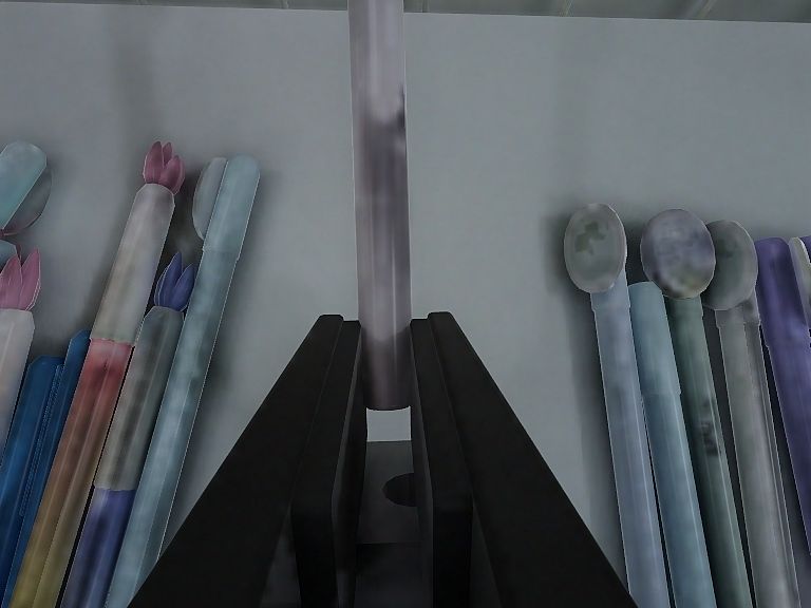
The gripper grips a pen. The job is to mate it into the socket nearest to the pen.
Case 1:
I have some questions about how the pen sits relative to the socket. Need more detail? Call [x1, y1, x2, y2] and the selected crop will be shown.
[130, 180, 550, 600]
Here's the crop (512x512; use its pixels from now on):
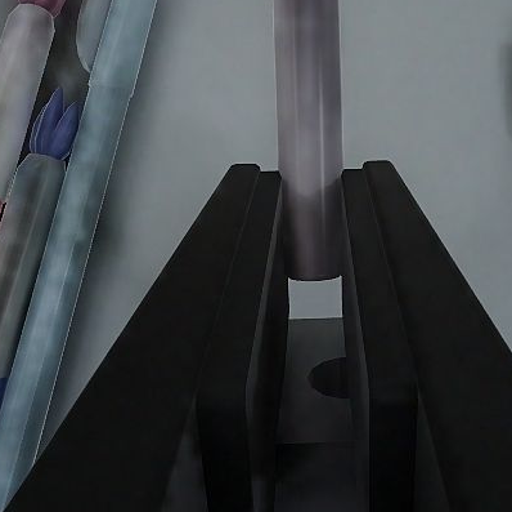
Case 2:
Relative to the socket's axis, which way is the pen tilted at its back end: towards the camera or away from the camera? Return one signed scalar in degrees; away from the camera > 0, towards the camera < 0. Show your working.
If it were straight, the pen would be seen about 73° from end-on
It's seen about 79° from end-on
Its back end leans 79 - 73 = 6° away from the camera, so its leading end points towards the camera
=> 6
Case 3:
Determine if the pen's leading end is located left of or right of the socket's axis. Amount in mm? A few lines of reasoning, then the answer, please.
Leading end at (314, 275), socket at (349, 376)
Gap along the axis ≈ 10.3 mm
Pushed straight in, it lands at (316, 350)
Its miss has a component of 32.2 px left
Scale that way ≈ 7.78 px/mm
Offset = 32.2 / 7.78 = 4.1 mm
=> left, 4.1 mm
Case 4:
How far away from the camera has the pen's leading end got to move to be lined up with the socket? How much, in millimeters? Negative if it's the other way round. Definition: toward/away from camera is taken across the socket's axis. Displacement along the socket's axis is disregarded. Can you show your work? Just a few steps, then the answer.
Leading end at (314, 275), socket at (349, 376)
Gap along the axis ≈ 10.3 mm
Pushed straight in, it lands at (316, 350)
Its miss has a component of 26.8 px away from the camera
Scale that way ≈ 3.66 px/mm
Offset = 26.8 / 3.66 = 7.3 mm
=> -7.3
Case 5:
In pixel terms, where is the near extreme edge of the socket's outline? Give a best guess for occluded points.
(351, 399)
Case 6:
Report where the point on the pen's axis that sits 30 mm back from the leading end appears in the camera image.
(307, 53)
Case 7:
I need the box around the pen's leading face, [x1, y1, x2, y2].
[282, 269, 347, 282]
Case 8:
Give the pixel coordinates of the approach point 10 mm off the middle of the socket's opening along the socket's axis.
(347, 295)
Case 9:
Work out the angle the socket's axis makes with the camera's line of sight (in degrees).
63°
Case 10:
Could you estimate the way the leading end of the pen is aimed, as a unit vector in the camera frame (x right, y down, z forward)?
[0.03, 1.00, -0.04]
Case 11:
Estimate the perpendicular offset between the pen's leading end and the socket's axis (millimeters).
8.4 mm
